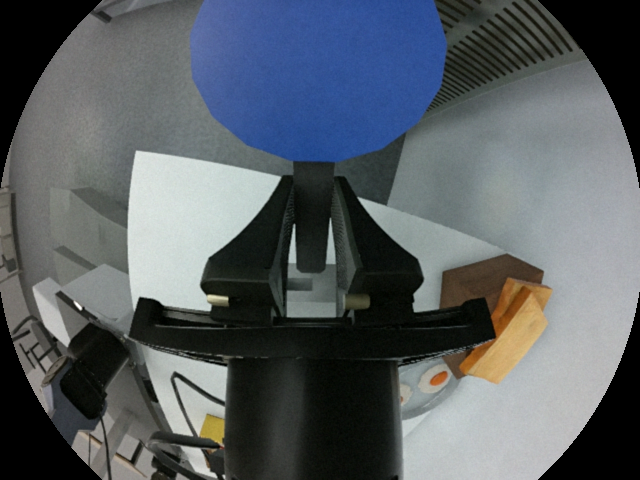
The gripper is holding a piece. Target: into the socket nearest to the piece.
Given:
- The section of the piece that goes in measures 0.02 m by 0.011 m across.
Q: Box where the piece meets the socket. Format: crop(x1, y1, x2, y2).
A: crop(220, 190, 340, 310)
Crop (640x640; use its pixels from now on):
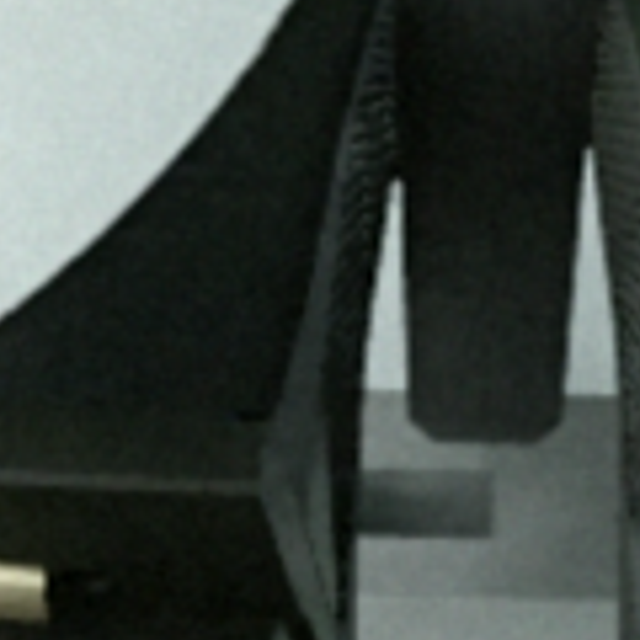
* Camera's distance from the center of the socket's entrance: 17.3 cm
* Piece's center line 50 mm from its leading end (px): (492, 123)
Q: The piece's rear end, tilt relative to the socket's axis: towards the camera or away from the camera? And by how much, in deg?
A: Away, 4°
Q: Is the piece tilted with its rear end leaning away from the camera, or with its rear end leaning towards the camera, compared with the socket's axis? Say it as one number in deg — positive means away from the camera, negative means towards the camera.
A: 4
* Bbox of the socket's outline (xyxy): [347, 466, 497, 540]
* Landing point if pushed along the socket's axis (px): (481, 494)
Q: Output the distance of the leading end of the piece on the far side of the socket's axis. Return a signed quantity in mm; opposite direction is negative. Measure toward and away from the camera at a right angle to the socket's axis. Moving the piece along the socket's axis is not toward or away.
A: 1.8
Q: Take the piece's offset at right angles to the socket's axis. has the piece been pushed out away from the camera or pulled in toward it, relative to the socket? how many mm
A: pushed out away from the camera, 1.8 mm
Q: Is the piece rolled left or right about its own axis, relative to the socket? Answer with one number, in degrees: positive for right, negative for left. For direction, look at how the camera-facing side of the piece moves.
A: 0
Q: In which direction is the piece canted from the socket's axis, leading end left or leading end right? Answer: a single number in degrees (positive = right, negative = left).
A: 1
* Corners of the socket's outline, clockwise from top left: (353, 466), (496, 470), (497, 540), (347, 536)
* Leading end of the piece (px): (484, 431)
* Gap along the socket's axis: 15.0 mm
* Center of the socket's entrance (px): (423, 503)
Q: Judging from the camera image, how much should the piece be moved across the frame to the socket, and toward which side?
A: 8.4 mm toward the left
